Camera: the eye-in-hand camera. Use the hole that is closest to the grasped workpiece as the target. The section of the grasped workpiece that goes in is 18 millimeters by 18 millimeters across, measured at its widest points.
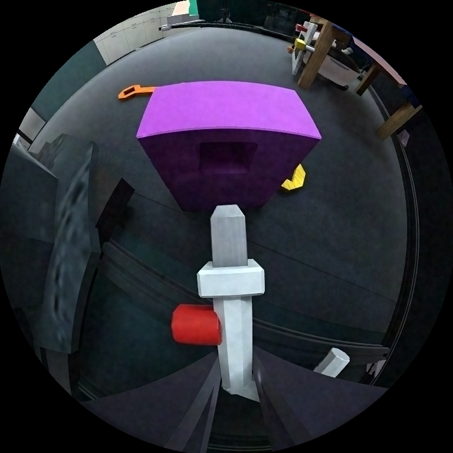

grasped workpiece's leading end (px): [227, 206]
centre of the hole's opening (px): [225, 159]
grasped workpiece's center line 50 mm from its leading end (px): [235, 346]
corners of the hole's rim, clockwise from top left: [194, 143], [259, 142], [247, 173], [199, 174]
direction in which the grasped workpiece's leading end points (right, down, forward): [-0.06, -1.00, 0.07]
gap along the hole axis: 18.0 mm
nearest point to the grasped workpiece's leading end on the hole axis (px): [229, 206]
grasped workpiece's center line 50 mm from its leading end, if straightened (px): [238, 355]
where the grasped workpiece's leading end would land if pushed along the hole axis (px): [223, 159]
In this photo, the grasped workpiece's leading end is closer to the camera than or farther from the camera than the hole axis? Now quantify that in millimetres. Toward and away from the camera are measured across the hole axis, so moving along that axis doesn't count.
closer, 0.3 mm
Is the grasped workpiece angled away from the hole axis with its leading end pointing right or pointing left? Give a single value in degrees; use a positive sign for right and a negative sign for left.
1
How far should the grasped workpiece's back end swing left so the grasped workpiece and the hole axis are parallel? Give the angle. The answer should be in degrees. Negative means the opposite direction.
-1
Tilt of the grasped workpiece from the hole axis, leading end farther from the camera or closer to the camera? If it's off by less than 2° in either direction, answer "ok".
closer
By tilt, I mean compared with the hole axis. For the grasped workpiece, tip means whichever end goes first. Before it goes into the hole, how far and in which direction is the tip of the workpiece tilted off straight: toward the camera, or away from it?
7° toward the camera
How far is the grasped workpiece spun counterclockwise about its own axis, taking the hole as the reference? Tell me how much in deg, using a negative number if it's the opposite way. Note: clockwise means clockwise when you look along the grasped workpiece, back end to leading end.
6
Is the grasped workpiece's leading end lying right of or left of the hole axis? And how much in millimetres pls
left, 0.8 mm
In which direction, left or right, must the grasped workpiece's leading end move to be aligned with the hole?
right
